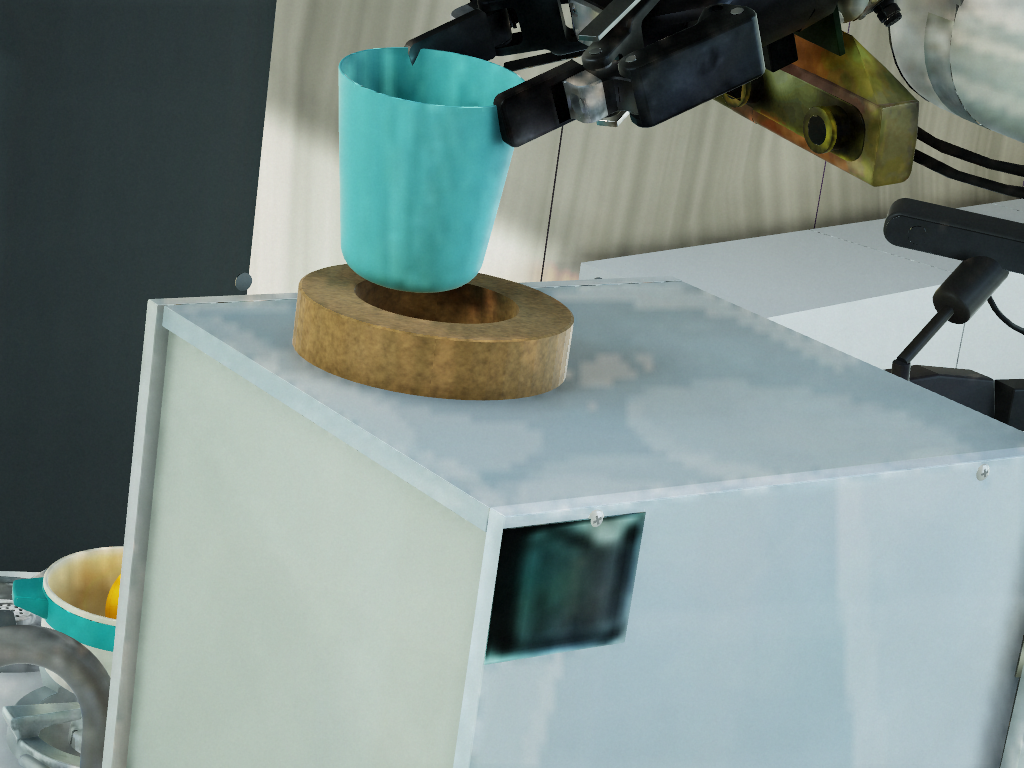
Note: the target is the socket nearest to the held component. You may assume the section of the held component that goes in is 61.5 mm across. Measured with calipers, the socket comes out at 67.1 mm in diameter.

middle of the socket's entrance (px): (437, 299)
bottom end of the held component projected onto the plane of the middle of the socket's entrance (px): (408, 282)
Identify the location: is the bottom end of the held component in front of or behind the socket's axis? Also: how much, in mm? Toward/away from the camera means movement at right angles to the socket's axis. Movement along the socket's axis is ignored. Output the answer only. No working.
behind, 20.6 mm
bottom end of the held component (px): (409, 273)
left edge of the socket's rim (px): (354, 288)
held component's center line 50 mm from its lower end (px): (423, 158)
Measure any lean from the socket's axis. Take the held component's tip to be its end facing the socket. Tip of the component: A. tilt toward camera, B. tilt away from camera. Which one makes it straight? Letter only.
A
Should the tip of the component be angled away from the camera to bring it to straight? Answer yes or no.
no
